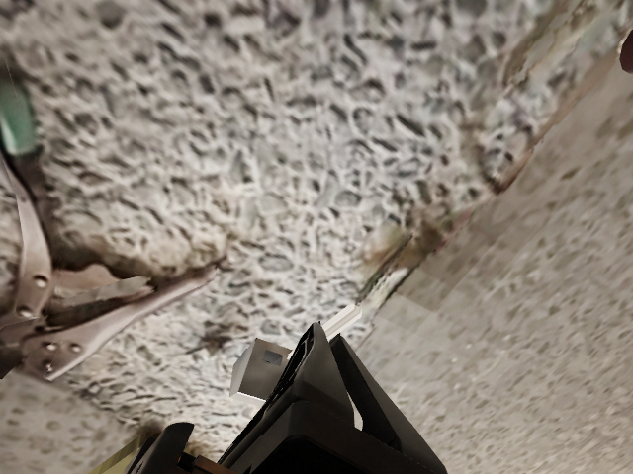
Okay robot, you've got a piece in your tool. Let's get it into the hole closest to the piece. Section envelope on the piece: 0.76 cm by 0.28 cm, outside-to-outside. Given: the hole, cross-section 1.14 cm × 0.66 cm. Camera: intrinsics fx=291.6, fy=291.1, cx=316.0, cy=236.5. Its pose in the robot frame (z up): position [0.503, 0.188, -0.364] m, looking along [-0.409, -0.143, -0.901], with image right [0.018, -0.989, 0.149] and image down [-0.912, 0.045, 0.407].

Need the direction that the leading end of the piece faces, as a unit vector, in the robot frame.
[-0.81, 0.46, -0.37]
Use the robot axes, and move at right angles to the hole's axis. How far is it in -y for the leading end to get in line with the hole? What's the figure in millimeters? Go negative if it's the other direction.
-10
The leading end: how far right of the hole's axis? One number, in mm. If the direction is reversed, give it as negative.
11
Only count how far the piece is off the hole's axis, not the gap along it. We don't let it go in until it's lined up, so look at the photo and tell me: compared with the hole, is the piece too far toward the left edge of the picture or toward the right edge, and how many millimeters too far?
Toward the right edge, 11 mm
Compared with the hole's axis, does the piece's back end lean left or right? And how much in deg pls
Right, 11.5 degrees
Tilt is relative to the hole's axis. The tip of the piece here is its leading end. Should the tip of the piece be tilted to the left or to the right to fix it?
The tip should be tilted to the right.
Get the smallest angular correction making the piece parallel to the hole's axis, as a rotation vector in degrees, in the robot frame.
[-10, -9, 9]
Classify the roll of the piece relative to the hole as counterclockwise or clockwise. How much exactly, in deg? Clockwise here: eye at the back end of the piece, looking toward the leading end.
Clockwise, 7.1 degrees
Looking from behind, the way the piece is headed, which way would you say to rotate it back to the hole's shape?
Counterclockwise.
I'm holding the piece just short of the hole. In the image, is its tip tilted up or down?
Down
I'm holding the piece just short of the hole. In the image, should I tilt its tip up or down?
Up
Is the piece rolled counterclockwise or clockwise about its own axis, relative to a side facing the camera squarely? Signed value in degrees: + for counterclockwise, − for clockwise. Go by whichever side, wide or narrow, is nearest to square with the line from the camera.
32.5
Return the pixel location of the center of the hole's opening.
[272, 357]
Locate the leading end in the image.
[291, 358]
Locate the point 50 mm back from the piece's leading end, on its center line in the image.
[338, 323]
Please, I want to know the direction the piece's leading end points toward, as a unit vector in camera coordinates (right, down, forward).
[-0.52, 0.61, 0.60]
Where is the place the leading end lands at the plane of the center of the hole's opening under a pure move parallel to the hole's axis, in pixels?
[290, 359]
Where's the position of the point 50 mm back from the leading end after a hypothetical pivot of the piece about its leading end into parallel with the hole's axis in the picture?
[321, 341]
